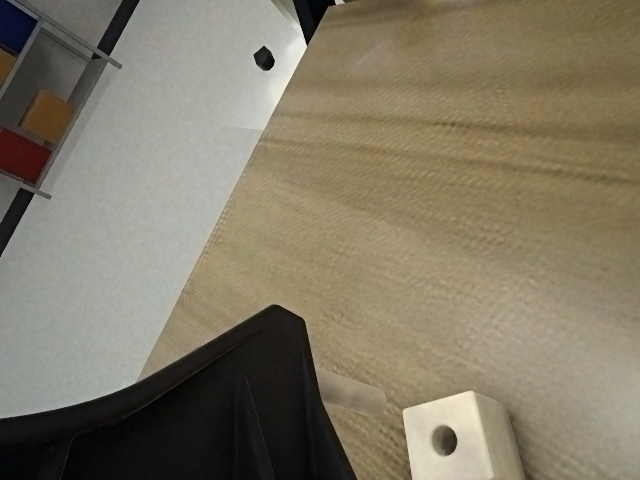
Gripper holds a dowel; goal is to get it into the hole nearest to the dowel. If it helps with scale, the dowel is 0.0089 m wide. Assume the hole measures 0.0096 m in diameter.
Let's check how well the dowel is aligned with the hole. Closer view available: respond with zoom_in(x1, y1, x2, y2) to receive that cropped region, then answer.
zoom_in(270, 270, 480, 480)
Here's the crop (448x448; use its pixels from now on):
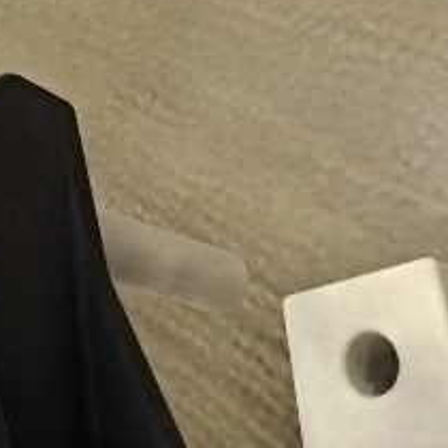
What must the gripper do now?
Swing the dowel's rear end 4° toward the viewer, pivoting on its leading end. Move the dowel 6 mm toward the bottom of the picture and 7 mm toward the viewer. Then guide it straight in.
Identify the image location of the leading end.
[226, 283]
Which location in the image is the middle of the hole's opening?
[368, 363]
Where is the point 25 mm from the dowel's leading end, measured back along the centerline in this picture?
[109, 246]
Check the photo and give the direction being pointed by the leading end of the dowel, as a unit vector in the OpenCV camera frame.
[0.70, 0.39, 0.60]
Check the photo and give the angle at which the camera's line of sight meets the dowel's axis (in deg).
41°
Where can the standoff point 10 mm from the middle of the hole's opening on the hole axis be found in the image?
[337, 355]
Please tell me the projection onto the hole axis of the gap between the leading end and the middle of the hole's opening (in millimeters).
33 mm
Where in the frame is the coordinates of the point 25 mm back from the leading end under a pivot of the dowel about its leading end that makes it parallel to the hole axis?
[117, 251]
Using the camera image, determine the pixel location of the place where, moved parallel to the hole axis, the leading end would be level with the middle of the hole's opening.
[340, 317]
